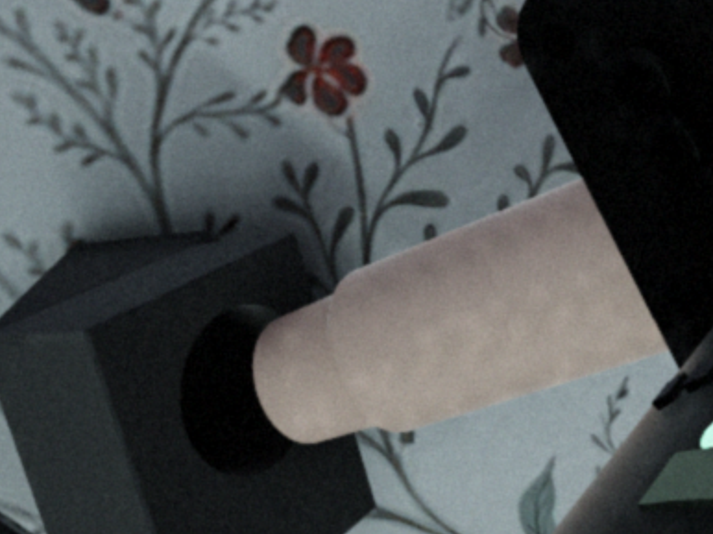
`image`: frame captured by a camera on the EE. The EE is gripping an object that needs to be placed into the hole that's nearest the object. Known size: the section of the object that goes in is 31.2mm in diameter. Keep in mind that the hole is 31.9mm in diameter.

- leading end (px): (295, 380)
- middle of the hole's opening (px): (249, 389)
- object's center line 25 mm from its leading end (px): (401, 343)
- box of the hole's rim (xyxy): [180, 305, 310, 476]
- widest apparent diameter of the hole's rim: 172 px
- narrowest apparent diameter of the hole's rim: 129 px
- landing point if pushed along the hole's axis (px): (272, 381)
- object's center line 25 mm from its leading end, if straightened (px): (395, 377)
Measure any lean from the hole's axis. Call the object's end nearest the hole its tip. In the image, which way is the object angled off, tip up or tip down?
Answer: Tip down
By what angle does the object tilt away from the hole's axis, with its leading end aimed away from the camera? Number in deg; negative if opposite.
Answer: -6
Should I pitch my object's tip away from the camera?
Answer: Yes.
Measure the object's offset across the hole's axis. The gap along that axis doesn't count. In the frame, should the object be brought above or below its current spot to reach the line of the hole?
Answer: Below
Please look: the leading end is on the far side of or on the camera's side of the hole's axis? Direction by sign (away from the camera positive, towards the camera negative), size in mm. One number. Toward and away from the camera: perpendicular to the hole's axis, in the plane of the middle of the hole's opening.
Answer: 6
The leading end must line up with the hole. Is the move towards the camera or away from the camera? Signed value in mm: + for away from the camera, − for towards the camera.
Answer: -6
